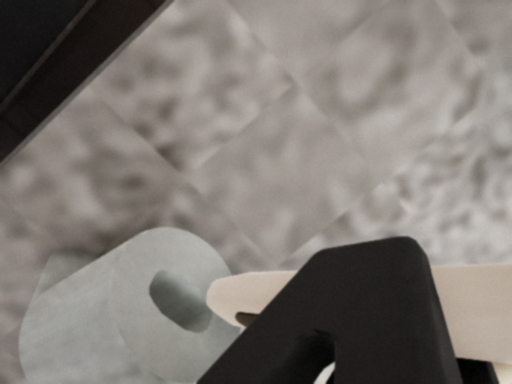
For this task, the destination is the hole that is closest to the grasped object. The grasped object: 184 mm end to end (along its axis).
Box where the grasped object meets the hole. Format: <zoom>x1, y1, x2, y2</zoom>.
<zoom>100, 234, 250, 384</zoom>
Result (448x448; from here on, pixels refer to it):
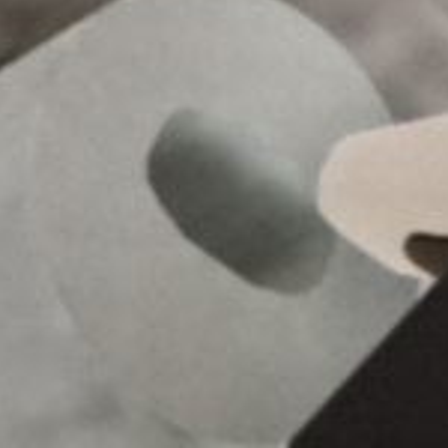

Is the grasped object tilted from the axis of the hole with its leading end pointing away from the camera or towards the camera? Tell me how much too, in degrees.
5° away

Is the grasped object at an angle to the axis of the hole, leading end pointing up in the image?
yes

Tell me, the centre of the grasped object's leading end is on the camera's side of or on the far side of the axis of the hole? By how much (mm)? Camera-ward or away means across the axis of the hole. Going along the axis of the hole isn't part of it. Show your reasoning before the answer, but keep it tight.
Leading end at (345, 204), hole at (244, 201)
Gap along the axis ≈ 7.1 mm
Pushed straight in, it lands at (271, 233)
Its miss has a component of 13.2 px away from the camera
Scale that way ≈ 13.41 px/mm
Offset = 13.2 / 13.41 = 1.0 mm
Final answer: 1.0 mm to the far side
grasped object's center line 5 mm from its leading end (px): (403, 206)
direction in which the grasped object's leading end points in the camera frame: [-0.69, 0.11, 0.72]
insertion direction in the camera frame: [-0.67, 0.37, 0.64]
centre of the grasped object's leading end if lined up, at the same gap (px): (318, 170)
